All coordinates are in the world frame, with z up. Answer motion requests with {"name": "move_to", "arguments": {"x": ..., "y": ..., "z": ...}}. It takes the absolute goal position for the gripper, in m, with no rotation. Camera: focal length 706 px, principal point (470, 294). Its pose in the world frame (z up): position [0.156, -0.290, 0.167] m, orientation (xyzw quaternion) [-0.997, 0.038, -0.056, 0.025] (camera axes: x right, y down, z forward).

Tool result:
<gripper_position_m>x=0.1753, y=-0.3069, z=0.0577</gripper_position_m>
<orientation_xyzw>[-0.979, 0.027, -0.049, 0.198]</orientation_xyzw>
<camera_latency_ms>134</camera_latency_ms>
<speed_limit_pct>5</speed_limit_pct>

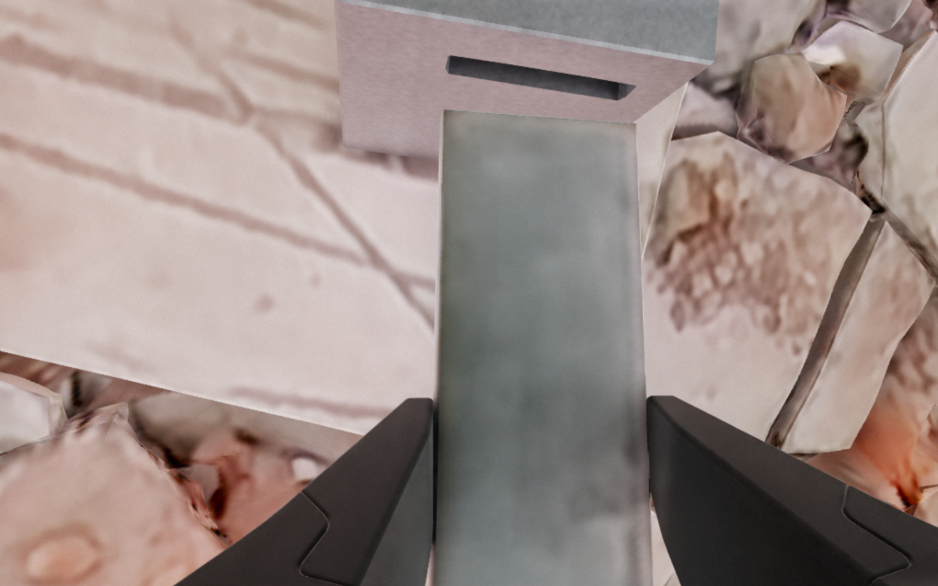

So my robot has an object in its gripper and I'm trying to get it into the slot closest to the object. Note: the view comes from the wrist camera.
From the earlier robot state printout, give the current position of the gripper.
x=0.1753, y=-0.3069, z=0.0577
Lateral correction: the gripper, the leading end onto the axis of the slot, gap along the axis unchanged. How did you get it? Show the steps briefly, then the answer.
Now at x=0.1753, y=-0.3069, z=0.0577
Move by x=0.0009, y=-0.0002, z=-0.0068
x: 0.1753 + 0.0009 = 0.1762
y: -0.3069 - 0.0002 = -0.3071
z: 0.0577 - 0.0068 = 0.0509
Answer: {"name": "move_to", "arguments": {"x": 0.1762, "y": -0.3071, "z": 0.0509}}
